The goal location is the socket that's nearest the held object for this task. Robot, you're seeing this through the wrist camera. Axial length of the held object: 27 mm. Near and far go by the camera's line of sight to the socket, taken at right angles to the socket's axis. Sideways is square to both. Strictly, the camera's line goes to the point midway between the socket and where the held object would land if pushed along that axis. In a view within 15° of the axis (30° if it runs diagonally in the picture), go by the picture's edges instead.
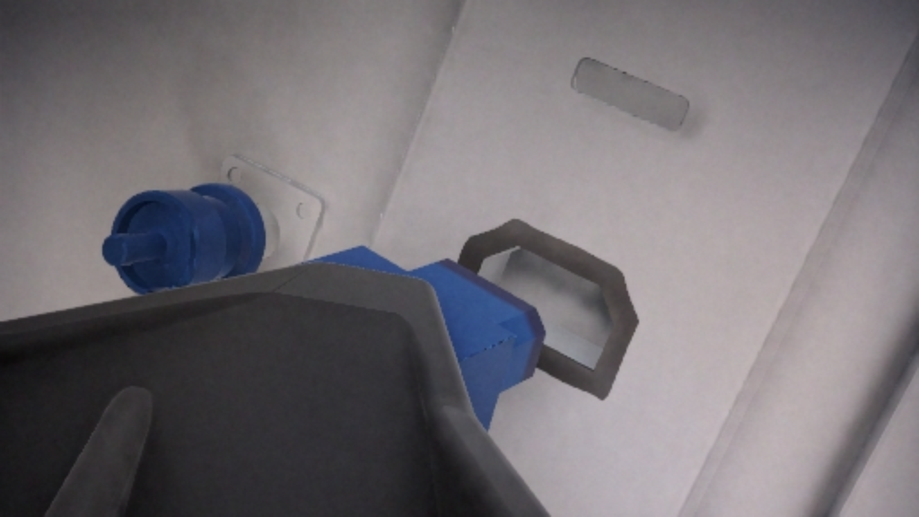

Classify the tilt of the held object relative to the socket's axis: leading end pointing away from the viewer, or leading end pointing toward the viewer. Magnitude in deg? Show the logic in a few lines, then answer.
Leading end at [482, 312]
10 mm back along its center line: [425, 335]
If it were straight, that would be at [449, 325]
The difference has a component of 28.5 px away from the viewer
At about 8.8 px/mm, that's 28.5 / 8.8 = 3.2 mm
Its rear end leans asin(3.2 / 10) = 19° that way, so its leading end points toward the viewer
=> 19 degrees toward

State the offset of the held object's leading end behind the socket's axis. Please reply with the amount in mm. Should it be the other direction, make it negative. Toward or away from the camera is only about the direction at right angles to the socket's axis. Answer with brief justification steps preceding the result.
Leading end at [482, 312], socket at [541, 301]
Gap along the axis ≈ 13.4 mm
Pushed straight in, it lands at [520, 297]
Its miss has a component of 18.1 px away from the viewer
Scale that way ≈ 7.67 px/mm
Offset = 18.1 / 7.67 = 2.4 mm
=> 2.4
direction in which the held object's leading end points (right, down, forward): [0.62, -0.21, 0.76]
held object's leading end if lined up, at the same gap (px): [506, 317]
